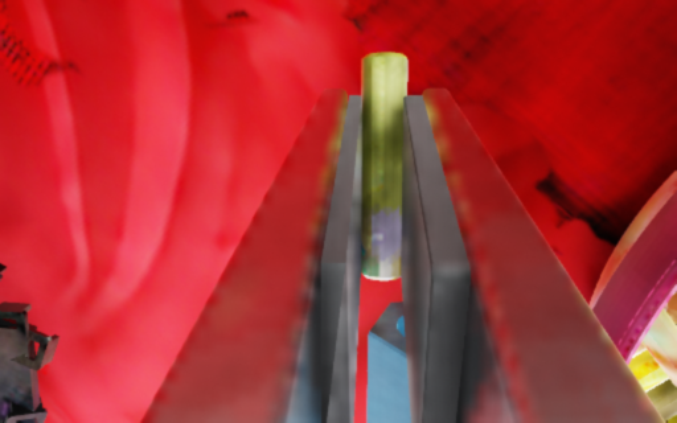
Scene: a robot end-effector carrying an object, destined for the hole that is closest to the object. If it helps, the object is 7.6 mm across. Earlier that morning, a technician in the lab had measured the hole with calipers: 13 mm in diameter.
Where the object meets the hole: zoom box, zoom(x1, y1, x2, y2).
zoom(250, 50, 590, 390)
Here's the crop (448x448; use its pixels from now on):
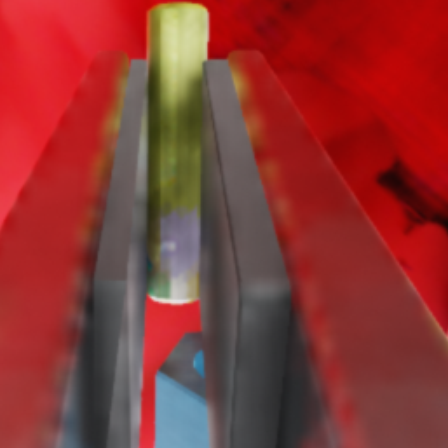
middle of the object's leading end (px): (174, 297)
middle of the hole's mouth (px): (246, 364)
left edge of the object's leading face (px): (145, 296)
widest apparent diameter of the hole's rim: 107 px
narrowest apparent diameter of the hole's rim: 51 px
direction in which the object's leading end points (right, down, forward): [0.00, 0.99, 0.13]
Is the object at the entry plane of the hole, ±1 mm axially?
no
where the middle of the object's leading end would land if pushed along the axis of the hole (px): (173, 336)
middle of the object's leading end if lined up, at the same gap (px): (248, 323)
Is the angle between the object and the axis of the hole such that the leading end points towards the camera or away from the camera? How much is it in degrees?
9.2° towards
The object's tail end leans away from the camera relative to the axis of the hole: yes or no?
yes
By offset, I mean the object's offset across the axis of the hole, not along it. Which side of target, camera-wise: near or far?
Far.
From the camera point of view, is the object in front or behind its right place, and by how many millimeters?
Behind, 6.5 mm
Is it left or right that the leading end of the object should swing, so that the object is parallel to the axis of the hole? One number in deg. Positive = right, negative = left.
-1.4
